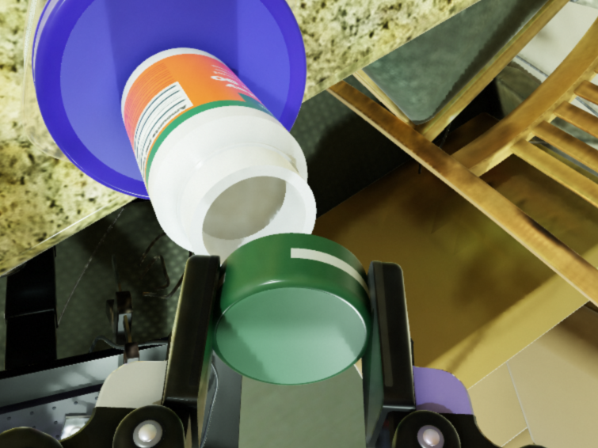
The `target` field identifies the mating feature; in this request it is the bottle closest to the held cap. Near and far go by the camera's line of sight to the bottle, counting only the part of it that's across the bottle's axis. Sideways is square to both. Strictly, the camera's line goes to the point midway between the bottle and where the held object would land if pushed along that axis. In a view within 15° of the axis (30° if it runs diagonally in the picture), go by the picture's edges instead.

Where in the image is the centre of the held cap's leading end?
[292, 289]

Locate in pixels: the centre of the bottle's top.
[255, 224]

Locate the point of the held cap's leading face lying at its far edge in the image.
[319, 335]

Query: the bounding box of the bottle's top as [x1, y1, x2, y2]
[189, 165, 316, 278]

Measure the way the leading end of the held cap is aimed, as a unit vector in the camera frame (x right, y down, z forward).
[-0.05, -0.57, 0.82]

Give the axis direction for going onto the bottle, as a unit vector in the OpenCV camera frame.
[-0.41, -0.41, 0.81]

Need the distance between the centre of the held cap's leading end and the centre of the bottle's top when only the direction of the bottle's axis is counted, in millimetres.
28.2 mm

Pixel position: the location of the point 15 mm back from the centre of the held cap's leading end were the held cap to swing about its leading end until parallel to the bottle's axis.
[315, 328]

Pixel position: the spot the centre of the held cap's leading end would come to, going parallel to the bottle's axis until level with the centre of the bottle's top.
[257, 232]

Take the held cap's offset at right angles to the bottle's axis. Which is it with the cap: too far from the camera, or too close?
Too far from the camera, 2.8 mm.

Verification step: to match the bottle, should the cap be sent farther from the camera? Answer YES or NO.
NO

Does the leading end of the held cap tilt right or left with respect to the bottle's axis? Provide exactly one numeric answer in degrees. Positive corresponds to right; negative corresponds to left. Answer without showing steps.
23

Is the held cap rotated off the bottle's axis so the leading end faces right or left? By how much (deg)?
Right, 23°
